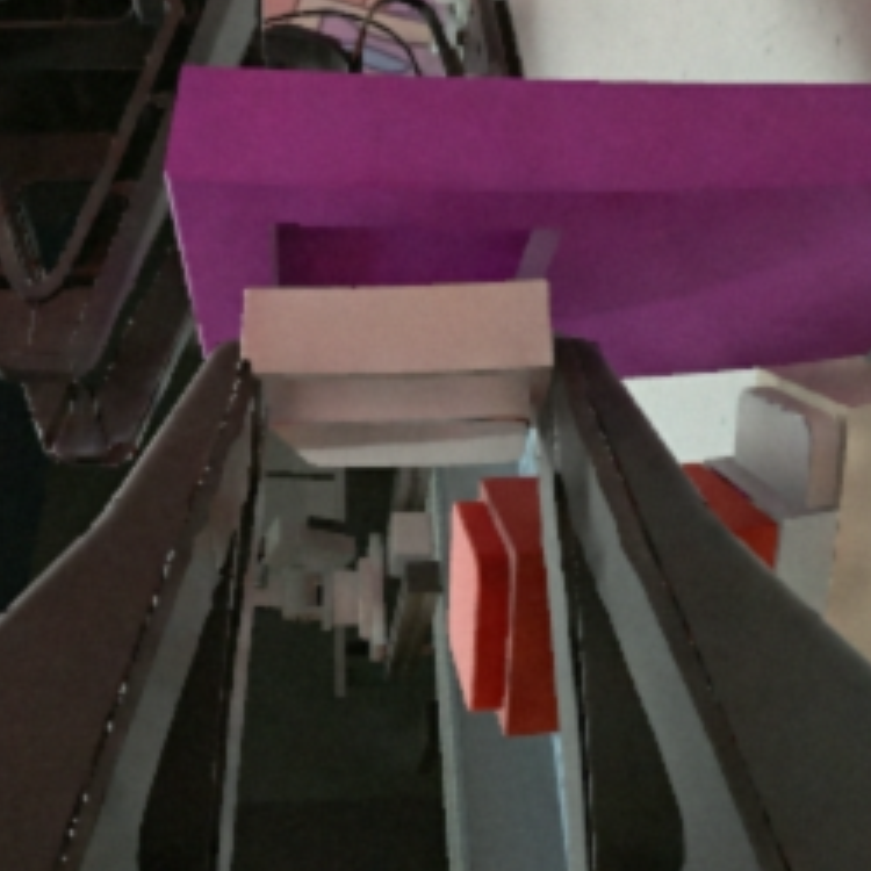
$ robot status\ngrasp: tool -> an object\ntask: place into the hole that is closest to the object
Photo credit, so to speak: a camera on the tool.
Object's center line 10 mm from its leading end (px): [406, 411]
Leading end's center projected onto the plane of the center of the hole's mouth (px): [404, 286]
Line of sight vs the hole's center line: 62°
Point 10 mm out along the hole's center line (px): [408, 369]
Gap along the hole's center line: 6 mm
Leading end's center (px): [406, 331]
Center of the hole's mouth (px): [405, 297]

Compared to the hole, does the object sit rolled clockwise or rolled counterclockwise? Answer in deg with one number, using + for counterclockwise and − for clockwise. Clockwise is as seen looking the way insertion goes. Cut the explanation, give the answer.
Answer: 10
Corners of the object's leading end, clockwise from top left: [244, 287], [547, 278], [534, 360], [298, 367]

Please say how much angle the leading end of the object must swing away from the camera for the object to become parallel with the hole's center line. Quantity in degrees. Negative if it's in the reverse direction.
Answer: 8

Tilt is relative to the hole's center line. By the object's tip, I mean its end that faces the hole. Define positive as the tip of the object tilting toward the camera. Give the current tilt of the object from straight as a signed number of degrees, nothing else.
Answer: 8
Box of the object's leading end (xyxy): [244, 278, 547, 367]

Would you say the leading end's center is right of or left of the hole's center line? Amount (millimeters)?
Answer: 0 mm

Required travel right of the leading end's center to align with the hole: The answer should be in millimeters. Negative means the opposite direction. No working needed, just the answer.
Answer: 0

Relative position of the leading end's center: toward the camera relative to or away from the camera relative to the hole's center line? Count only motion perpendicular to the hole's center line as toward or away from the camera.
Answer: Toward

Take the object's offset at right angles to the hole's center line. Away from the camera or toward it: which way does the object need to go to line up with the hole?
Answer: away

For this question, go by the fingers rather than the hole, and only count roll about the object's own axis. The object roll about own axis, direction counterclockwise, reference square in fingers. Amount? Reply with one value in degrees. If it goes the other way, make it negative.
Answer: 6

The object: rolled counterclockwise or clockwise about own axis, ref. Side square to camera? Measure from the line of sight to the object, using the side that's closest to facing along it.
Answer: Counterclockwise
